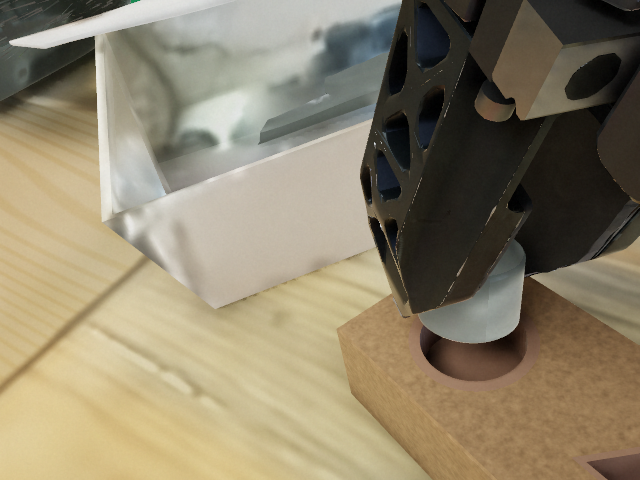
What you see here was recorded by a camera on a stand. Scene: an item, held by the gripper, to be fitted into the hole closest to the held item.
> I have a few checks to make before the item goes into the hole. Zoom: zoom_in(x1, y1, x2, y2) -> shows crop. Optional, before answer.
zoom_in(360, 220, 570, 430)
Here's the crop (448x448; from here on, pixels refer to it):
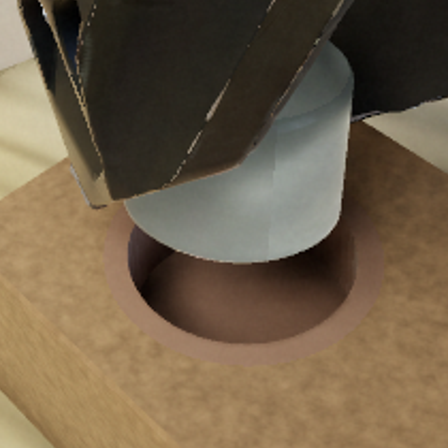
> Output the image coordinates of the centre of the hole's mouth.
[240, 252]
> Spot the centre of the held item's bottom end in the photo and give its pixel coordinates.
[229, 199]
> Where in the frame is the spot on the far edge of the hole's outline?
[237, 171]
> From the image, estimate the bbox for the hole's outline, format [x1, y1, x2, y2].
[128, 171, 358, 343]
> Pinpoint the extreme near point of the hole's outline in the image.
[243, 344]
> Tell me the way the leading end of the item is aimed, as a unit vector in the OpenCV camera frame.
[0.07, 0.87, 0.48]
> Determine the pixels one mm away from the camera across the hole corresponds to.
7.3
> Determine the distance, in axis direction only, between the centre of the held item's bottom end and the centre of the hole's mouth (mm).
6 mm
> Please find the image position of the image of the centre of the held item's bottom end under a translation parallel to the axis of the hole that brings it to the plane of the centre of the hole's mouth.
[230, 241]
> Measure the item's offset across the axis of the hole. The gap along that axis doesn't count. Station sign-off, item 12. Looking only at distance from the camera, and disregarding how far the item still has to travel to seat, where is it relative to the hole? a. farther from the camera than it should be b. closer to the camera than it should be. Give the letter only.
a
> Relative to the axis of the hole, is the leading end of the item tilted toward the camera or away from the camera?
toward
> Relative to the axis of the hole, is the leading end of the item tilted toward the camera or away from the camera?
toward
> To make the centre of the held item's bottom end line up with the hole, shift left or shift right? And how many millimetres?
right, 1 mm
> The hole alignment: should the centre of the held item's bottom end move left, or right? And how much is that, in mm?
right, 1 mm
